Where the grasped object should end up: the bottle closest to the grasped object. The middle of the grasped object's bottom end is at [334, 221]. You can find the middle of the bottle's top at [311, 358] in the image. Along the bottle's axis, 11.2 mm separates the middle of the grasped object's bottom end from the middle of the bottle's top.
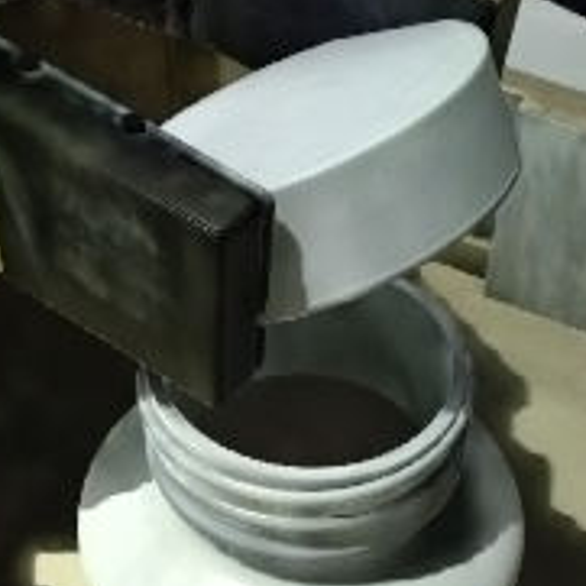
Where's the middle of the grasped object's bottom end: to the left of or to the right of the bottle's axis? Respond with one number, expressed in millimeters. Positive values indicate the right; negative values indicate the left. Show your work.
Bottom at [334, 221], bottle at [311, 358]
Gap along the axis ≈ 11.2 mm
Pushed straight on, it lands at [330, 305]
Its miss has a component of 17.3 px to the right
Scale that way ≈ 9.18 px/mm
Offset = 17.3 / 9.18 = 1.9 mm
Answer: +1.9
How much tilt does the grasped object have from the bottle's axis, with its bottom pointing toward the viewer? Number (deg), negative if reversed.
+15
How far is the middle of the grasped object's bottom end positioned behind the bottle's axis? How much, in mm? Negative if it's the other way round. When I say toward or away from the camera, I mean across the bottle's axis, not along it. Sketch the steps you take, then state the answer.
Bottom at [334, 221], bottle at [311, 358]
Gap along the axis ≈ 11.2 mm
Pushed straight on, it lands at [330, 305]
Its miss has a component of 53.6 px away from the viewer
Scale that way ≈ 6.34 px/mm
Offset = 53.6 / 6.34 = 8.5 mm
Answer: +8.5
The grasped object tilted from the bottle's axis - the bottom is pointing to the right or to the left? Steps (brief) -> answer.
Bottom at [334, 221]
10 mm back along its center line: [297, 126]
If it were straight, that would be at [338, 132]
The difference has a component of 41.4 px to the left
At about 10.4 px/mm, that's 41.4 / 10.4 = 4.0 mm
Its upper end leans asin(4.0 / 10) = 24° that way, so its bottom points to the right
Answer: right
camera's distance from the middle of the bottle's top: 12.2 cm
